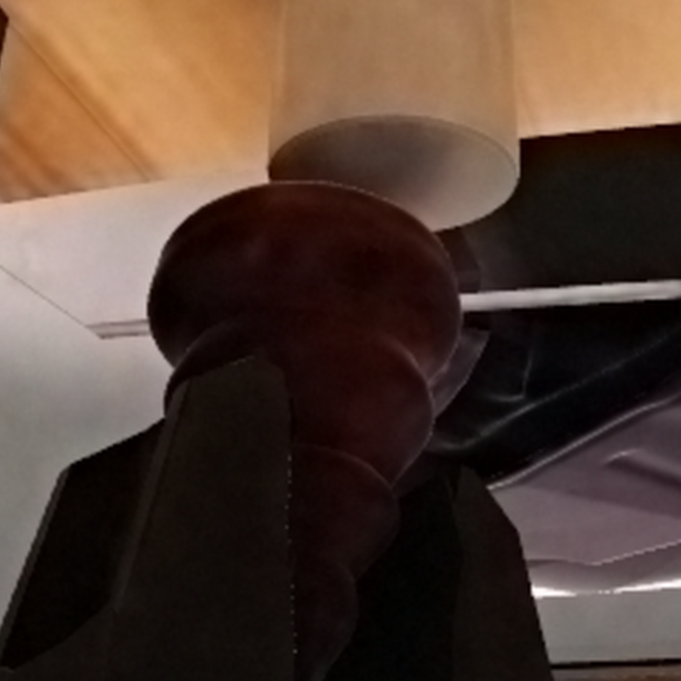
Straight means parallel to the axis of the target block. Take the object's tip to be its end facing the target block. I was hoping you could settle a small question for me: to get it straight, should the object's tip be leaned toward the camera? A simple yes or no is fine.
Yes
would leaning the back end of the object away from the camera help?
yes
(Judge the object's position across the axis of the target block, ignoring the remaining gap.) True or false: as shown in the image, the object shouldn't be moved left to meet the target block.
True
